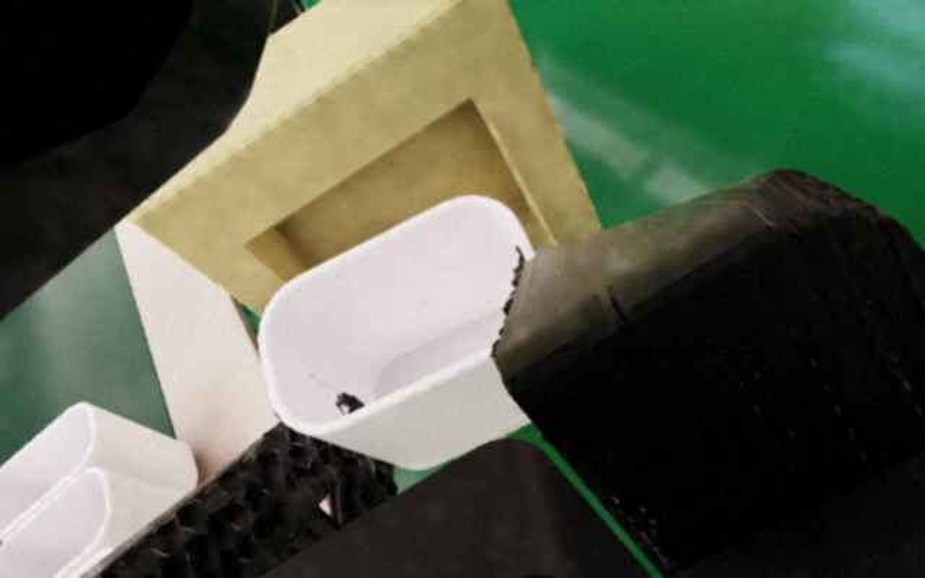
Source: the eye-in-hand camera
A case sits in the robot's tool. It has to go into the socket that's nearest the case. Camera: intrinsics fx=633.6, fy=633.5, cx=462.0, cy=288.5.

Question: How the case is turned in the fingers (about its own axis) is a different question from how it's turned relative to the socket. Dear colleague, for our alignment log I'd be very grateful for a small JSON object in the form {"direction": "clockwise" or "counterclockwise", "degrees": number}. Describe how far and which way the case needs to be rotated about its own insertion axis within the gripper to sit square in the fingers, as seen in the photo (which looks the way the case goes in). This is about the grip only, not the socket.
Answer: {"direction": "counterclockwise", "degrees": 9}
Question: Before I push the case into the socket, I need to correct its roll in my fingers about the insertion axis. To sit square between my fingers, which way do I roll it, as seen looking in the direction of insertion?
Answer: Counterclockwise
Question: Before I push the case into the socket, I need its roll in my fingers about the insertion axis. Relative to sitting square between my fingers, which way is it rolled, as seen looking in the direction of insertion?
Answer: Clockwise
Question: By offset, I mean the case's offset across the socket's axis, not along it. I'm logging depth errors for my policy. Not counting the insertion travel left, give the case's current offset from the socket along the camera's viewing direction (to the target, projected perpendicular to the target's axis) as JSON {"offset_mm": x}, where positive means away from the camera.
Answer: {"offset_mm": 3.1}
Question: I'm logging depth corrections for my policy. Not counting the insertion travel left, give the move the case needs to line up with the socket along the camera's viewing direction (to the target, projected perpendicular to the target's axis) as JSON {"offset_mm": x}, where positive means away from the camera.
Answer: {"offset_mm": -3.1}
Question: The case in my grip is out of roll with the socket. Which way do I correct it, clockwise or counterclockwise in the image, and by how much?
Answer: Counterclockwise, by 3°.
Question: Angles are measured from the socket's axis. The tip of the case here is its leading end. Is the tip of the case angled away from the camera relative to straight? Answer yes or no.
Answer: no
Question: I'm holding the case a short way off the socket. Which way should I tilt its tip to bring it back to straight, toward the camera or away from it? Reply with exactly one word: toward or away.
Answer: away
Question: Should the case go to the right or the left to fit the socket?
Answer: It should go to the right.
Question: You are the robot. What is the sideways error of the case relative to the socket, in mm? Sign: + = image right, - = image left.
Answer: -3.7 mm
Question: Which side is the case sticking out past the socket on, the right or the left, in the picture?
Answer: left
